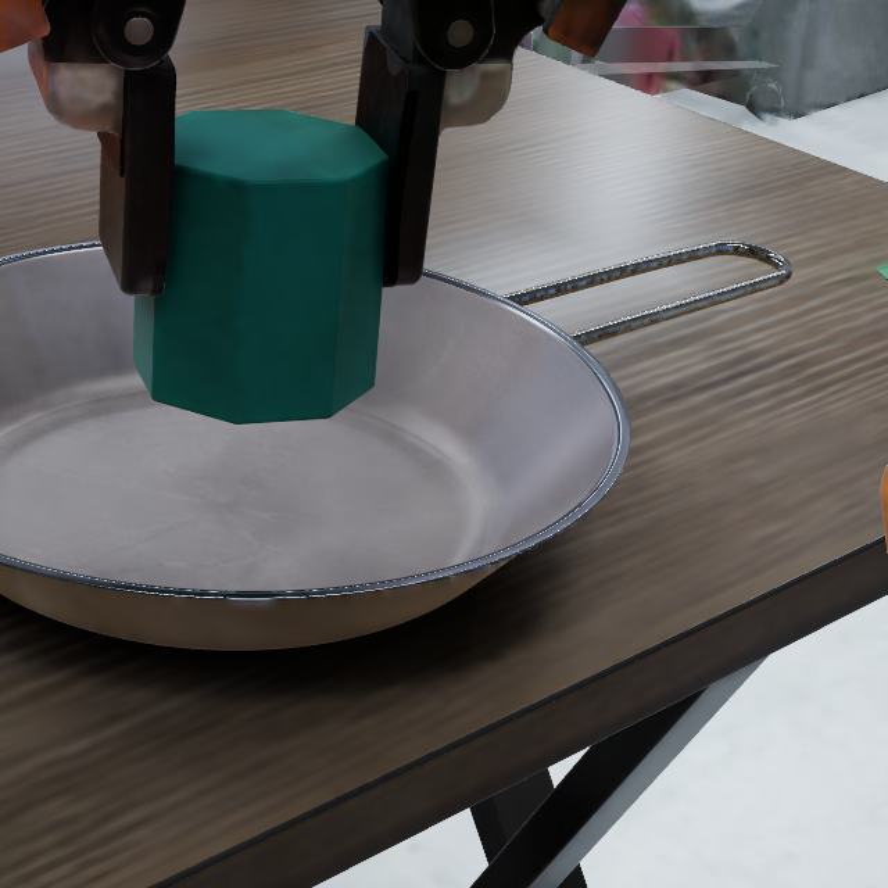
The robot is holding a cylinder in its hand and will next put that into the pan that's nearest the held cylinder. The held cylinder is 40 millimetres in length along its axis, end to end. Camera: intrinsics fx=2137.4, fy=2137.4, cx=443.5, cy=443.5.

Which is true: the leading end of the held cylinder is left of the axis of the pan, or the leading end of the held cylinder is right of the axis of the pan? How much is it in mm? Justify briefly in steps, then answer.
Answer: Bottom at [253, 376], pan at [229, 389]
Gap along the axis ≈ 6.3 mm
Pushed straight in, it lands at [251, 411]
Its miss has a component of 23.9 px right
Scale that way ≈ 6.0 px/mm
Offset = 23.9 / 6.0 = 4.0 mm
Answer: 4.0 mm right
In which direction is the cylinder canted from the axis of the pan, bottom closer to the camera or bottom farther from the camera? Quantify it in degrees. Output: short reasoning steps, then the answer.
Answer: Bottom at [253, 376]
30 mm back along its center line: [262, 203]
If it were straight, that would be at [261, 205]
The difference has a component of 2.0 px farther from the camera
At about 2.22 px/mm, that's 2.0 / 2.22 = 0.9 mm
Its top leans asin(0.9 / 30) = 2° that way, so its bottom points closer to the camera
Answer: 2° closer
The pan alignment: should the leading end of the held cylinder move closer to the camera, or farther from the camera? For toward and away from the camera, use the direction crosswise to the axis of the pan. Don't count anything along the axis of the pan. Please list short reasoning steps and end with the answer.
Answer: Bottom at [253, 376], pan at [229, 389]
Gap along the axis ≈ 6.3 mm
Pushed straight in, it lands at [251, 411]
Its miss has a component of 20.5 px closer to the camera
Scale that way ≈ 2.59 px/mm
Offset = 20.5 / 2.59 = 7.9 mm
Answer: Farther
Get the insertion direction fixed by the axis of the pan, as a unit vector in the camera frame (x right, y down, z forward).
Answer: [-0.08, 0.89, 0.45]
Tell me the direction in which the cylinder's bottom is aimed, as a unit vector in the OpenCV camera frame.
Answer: [-0.08, 0.90, 0.42]
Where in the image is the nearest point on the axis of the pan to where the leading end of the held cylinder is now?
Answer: [230, 355]
